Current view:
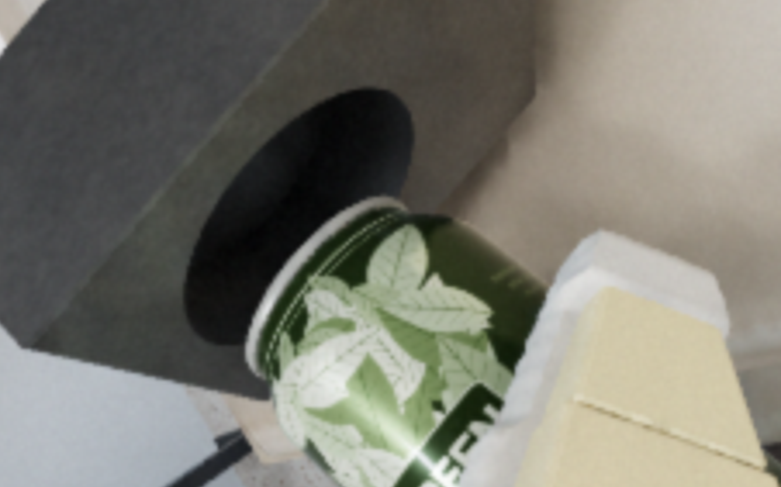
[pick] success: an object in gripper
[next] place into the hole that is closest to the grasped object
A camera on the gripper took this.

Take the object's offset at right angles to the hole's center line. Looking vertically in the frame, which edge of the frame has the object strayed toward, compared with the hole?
The bottom edge

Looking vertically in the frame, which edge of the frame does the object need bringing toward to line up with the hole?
The top edge

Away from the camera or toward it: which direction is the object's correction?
Toward the camera.

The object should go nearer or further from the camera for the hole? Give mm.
Nearer, 14.5 mm.
